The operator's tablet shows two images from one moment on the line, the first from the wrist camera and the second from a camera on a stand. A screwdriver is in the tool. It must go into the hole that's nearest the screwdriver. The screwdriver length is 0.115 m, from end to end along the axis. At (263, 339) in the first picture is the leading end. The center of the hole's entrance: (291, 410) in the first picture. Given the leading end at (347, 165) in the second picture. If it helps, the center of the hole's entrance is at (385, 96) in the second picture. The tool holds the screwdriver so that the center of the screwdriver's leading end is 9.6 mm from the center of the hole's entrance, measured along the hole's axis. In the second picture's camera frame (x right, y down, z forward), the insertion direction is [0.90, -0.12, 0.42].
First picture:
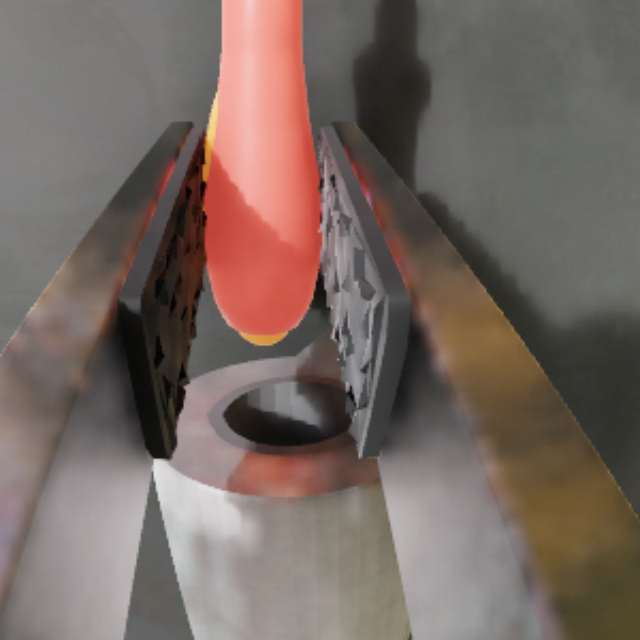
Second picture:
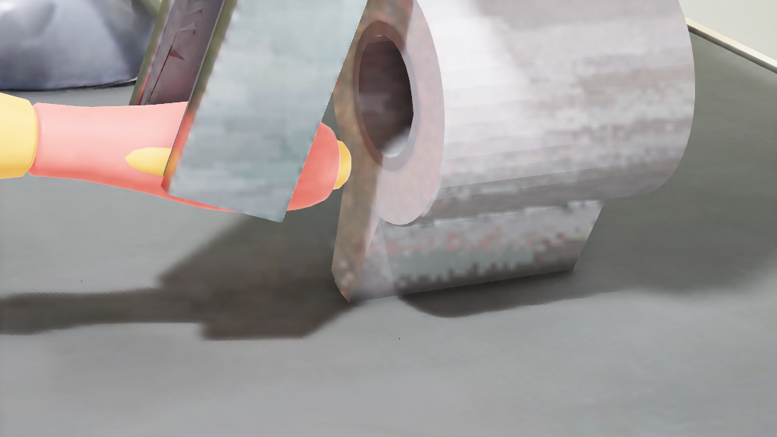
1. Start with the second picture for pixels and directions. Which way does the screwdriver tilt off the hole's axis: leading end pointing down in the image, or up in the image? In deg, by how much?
11° down
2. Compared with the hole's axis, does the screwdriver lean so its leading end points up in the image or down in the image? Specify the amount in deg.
11° down
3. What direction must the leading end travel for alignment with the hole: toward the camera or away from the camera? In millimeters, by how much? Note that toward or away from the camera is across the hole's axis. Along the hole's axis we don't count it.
0.0 mm
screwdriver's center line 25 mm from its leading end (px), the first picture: (262, 215)
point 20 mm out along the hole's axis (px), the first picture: (284, 304)
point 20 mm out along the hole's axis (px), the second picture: (290, 107)
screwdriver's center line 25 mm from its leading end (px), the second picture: (226, 155)
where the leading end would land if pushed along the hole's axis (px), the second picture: (392, 160)
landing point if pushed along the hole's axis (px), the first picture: (267, 384)
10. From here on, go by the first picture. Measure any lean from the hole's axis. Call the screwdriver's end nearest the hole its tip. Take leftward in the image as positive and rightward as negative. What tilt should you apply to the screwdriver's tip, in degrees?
-3°
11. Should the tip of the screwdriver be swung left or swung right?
It should be swung right.
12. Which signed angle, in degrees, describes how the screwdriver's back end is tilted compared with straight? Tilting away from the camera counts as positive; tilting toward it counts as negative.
-10°
